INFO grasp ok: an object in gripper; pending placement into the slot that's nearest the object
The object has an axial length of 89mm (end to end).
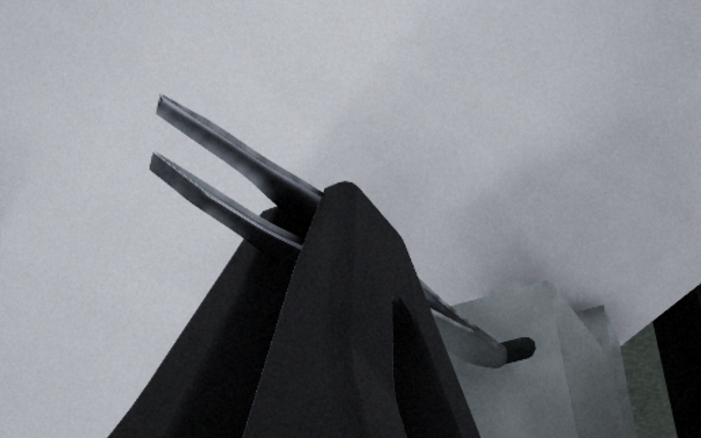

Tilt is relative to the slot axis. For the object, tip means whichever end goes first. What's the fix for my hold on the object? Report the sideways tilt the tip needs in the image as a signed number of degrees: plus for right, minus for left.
-3°
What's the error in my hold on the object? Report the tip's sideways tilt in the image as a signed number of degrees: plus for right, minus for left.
3°
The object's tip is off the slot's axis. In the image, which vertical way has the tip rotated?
Up
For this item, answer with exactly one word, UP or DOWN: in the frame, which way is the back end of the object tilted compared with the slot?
DOWN
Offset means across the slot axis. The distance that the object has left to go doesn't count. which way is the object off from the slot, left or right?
left
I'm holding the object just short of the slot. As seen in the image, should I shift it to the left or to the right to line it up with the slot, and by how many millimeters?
To the right, 2.2 mm
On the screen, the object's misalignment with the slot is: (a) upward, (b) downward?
(b) downward
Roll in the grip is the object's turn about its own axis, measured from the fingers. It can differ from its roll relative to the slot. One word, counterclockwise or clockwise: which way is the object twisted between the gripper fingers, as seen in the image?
clockwise
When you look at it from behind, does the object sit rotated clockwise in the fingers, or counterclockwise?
clockwise
